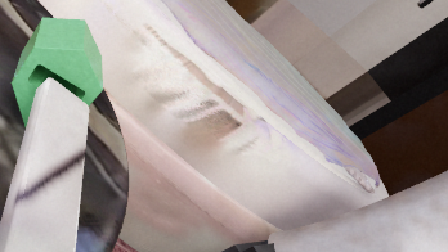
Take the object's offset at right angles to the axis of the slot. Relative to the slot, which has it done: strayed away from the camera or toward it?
away
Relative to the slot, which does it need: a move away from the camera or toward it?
toward
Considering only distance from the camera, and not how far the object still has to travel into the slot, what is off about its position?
It is too far from the camera
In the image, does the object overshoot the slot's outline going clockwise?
Yes.
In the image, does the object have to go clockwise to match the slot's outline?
No.
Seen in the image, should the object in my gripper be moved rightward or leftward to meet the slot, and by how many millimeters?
Leftward, 5.5 mm
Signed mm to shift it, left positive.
5.5 mm
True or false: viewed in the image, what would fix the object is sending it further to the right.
False
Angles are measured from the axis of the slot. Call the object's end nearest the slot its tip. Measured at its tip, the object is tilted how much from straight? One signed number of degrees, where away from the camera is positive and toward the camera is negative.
-6.1°
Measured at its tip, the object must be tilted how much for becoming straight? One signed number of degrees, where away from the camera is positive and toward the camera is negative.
+6.1°
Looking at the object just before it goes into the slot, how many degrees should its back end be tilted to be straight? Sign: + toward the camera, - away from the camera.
+6.1°
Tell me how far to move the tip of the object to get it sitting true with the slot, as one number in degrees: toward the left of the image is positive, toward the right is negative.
2.0°
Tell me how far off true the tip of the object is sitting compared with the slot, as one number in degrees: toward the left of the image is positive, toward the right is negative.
-2.0°
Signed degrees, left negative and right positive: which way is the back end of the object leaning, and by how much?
-2.0°
